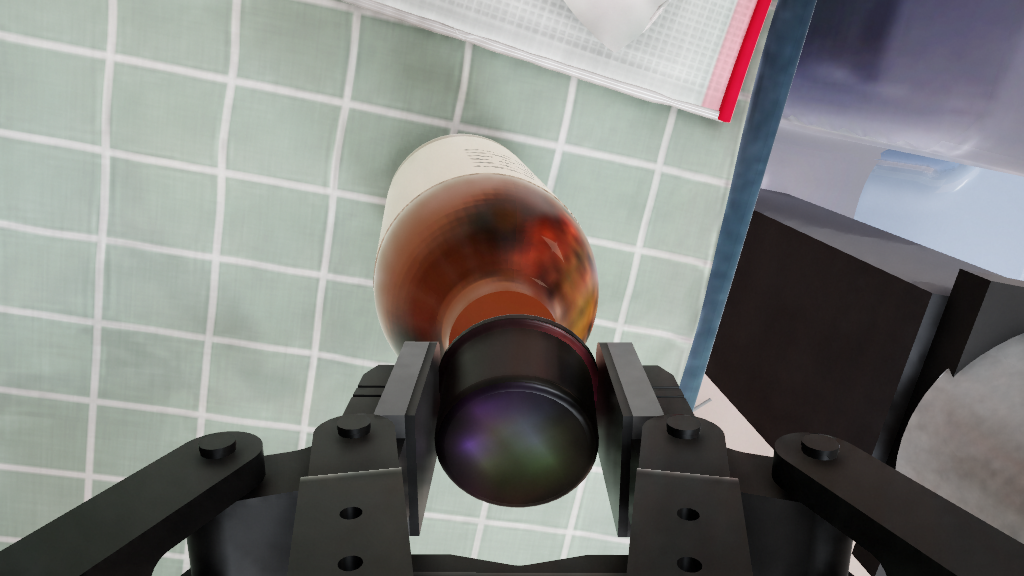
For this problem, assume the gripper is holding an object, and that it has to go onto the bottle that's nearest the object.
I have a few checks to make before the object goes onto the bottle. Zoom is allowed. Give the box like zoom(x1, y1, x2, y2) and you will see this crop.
zoom(410, 230, 690, 510)
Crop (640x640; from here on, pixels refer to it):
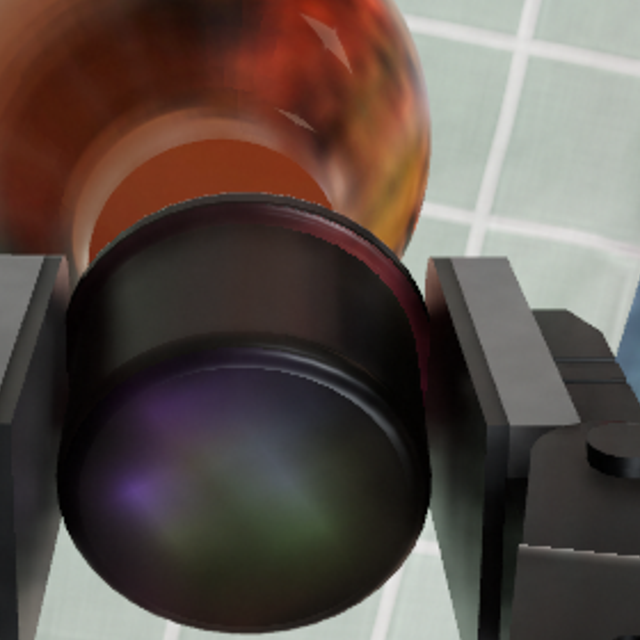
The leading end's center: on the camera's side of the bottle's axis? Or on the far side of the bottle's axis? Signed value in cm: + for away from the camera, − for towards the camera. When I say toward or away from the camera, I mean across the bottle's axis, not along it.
0.02
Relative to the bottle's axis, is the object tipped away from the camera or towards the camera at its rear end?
Away
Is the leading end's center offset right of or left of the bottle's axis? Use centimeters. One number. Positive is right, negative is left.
0.03
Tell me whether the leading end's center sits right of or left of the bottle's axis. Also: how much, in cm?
0.03 cm right
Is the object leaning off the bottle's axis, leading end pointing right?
Yes
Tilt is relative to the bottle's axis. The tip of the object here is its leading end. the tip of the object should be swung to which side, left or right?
left
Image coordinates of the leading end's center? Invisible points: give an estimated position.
(247, 351)
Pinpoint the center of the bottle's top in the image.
(216, 261)
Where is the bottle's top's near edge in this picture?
(179, 143)
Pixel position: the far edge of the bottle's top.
(251, 373)
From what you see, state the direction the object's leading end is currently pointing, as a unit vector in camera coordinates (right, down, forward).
[0.03, -0.47, 0.88]
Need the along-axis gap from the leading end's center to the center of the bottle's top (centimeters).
2.21
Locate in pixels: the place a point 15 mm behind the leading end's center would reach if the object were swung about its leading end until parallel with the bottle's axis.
(271, 426)
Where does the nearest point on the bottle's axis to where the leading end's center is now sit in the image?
(243, 350)
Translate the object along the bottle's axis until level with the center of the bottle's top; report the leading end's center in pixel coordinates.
(219, 262)
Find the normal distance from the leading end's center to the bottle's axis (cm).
0.04
